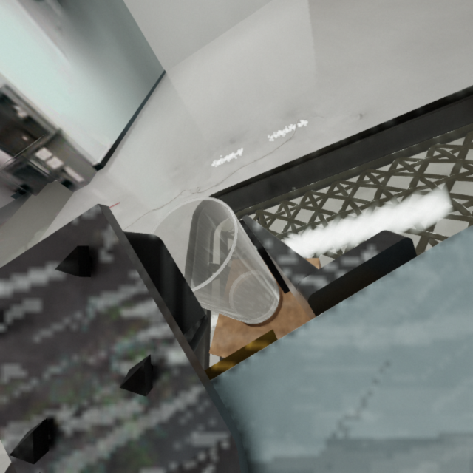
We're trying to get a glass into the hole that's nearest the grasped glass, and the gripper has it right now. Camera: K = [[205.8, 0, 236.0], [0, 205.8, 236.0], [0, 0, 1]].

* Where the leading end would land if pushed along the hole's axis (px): x=256, y=299

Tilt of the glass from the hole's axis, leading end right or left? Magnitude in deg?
Left, 4°

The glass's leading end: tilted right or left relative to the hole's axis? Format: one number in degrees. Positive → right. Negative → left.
-4
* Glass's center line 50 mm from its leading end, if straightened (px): x=232, y=274
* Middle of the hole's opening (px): x=256, y=299
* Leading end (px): x=253, y=296
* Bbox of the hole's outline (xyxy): [233, 275, 282, 327]
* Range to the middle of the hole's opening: 22.3 cm

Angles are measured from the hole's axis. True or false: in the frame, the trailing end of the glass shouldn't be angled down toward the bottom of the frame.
True

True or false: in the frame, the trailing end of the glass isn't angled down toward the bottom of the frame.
False
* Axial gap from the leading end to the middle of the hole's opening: 9 mm
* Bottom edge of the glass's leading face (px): x=256, y=323
